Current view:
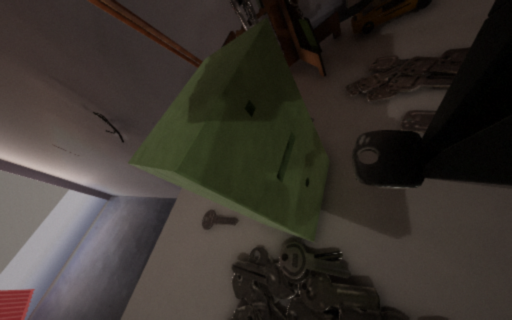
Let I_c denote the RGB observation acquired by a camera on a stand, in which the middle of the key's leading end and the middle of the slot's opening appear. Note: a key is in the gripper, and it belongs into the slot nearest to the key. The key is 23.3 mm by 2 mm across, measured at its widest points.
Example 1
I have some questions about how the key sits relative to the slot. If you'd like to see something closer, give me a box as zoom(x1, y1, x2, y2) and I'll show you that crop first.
zoom(230, 10, 440, 220)
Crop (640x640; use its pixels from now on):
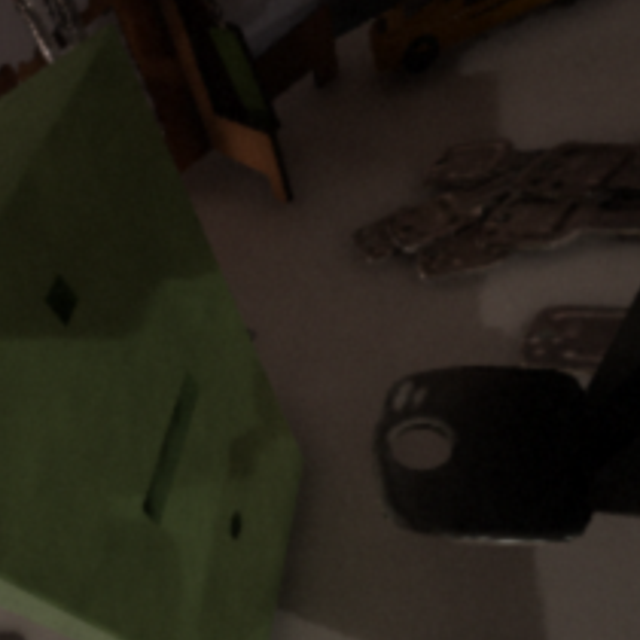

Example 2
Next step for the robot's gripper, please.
Tilt the key's back end 5° nearer to the camera, pivoting on its leading end. Turn it 9° clockwise, as seen from its back end. Shift the key 3.2 mm nearer to the camera. Then push it straight in.

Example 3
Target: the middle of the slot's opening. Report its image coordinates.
(173,444)

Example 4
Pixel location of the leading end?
(371,446)

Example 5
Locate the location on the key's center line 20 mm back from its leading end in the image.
(577,454)

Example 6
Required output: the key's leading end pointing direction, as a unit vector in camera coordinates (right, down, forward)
[-0.83, -0.05, 0.56]

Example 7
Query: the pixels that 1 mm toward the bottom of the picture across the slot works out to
5.9

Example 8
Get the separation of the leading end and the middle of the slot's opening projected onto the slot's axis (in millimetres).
28.4 mm

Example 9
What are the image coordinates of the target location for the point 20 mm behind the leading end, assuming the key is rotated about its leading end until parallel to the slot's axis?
(582,450)

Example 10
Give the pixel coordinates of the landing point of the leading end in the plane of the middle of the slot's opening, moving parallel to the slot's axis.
(182,444)
